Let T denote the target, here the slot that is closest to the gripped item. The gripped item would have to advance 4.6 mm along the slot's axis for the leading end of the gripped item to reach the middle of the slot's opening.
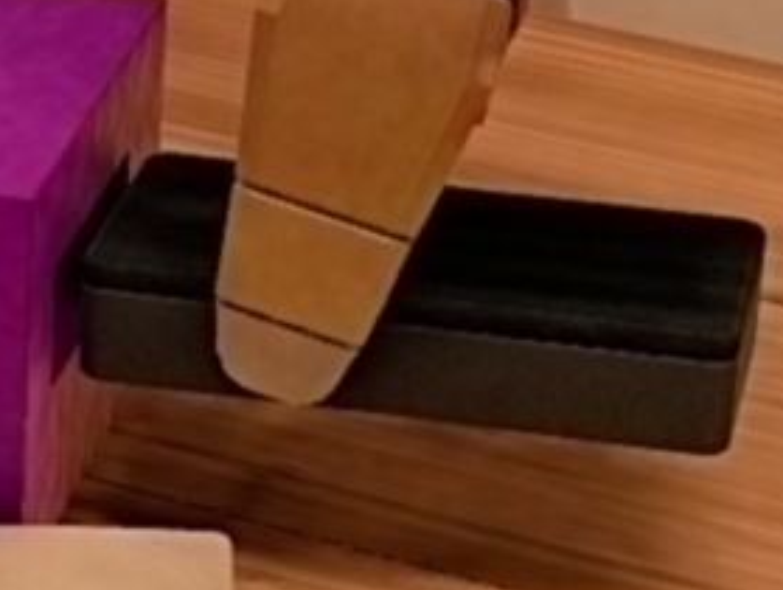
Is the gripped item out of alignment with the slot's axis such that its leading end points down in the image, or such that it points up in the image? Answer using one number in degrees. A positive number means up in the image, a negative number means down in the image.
-1
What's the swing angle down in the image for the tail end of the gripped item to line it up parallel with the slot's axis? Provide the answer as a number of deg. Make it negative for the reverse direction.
1
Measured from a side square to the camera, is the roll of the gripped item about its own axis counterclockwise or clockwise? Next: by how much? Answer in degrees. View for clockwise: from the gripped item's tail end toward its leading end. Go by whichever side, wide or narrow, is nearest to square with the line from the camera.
Counterclockwise, 24 deg
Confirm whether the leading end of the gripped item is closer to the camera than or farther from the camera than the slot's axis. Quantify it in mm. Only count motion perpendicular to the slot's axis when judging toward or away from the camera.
Can't tell exactly from this view: somewhere between 8.0 mm closer and 4.0 mm farther. A closer look or another angle would help.
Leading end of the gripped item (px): (110, 260)
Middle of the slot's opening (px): (91, 266)
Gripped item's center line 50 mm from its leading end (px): (350, 290)
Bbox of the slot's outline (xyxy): [50, 147, 130, 391]
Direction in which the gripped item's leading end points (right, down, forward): [-0.97, -0.12, 0.20]
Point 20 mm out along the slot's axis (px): (185, 280)
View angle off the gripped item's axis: 78 deg
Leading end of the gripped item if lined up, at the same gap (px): (113, 269)
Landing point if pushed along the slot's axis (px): (89, 257)
